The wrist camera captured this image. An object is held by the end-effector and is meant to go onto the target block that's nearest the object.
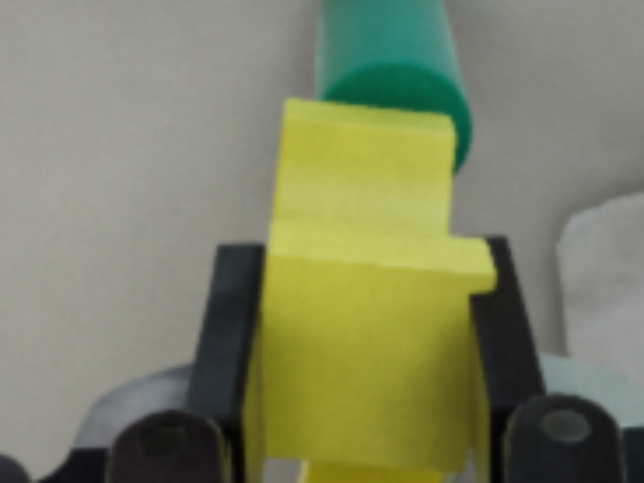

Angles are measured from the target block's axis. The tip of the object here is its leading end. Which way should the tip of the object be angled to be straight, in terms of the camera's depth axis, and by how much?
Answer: Toward the camera, 5°
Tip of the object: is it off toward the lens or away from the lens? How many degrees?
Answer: Away from the lens, 5°
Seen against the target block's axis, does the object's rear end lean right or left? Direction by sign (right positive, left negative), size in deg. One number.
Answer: 1
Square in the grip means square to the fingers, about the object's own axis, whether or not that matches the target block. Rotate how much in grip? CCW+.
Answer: +8°
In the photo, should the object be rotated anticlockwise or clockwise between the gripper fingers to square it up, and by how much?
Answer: It should be rotated 8° anticlockwise between the fingers.
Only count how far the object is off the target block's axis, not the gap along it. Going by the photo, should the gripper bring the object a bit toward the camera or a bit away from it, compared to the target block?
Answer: A bit toward the camera, 8.2 mm.
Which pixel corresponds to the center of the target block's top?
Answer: (393, 135)
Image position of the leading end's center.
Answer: (358, 183)
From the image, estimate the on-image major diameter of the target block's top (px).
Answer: 160 px
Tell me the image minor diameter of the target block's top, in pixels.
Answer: 144 px
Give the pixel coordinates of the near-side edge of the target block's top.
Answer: (389, 60)
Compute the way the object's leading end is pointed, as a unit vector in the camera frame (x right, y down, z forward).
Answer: [-0.04, -0.22, 0.97]
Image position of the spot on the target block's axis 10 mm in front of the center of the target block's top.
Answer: (395, 161)
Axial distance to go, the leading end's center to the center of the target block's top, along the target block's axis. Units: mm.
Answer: 2.0 mm
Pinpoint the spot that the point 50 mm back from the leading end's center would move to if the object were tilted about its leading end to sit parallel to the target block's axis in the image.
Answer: (362, 355)
